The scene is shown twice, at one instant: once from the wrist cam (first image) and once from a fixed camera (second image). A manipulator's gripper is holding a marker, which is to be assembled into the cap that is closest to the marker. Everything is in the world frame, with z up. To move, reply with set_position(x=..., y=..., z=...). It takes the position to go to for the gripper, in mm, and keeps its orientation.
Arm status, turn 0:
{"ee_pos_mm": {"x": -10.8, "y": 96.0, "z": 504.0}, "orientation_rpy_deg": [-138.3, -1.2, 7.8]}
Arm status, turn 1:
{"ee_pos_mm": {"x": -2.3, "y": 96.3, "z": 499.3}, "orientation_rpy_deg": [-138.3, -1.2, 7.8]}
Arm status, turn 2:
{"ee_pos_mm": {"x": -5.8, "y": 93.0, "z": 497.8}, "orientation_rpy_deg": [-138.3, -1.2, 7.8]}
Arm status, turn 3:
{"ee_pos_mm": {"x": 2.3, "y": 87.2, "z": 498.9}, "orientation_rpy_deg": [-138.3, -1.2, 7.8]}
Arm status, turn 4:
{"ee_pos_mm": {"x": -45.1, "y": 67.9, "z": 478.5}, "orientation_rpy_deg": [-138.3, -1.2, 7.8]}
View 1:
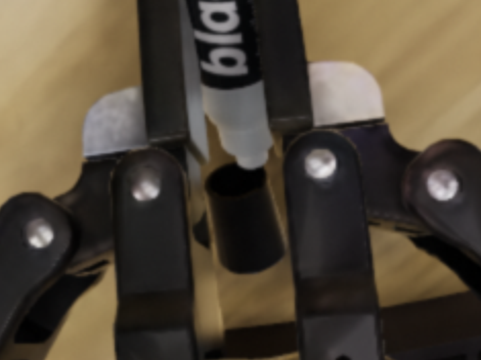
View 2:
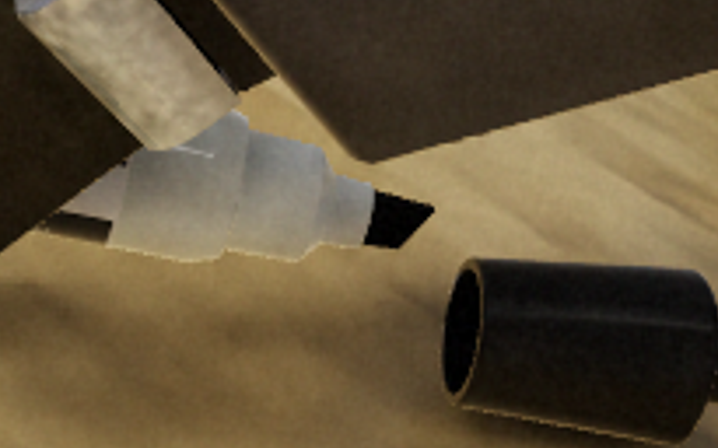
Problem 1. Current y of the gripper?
67.9 mm
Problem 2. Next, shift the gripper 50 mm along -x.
set_position(x=-95.1, y=67.9, z=478.5)
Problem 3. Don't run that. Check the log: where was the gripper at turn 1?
{"x": -2.3, "y": 96.3, "z": 499.3}
